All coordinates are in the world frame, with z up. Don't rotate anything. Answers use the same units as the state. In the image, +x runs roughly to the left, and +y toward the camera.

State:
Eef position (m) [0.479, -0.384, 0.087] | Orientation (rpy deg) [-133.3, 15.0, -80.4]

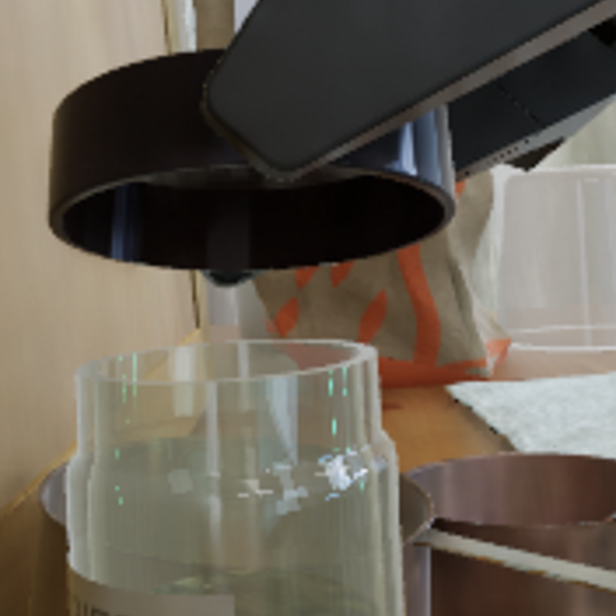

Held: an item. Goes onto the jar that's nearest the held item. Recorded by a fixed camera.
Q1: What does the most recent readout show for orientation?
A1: [-133.3, 15.0, -80.4]
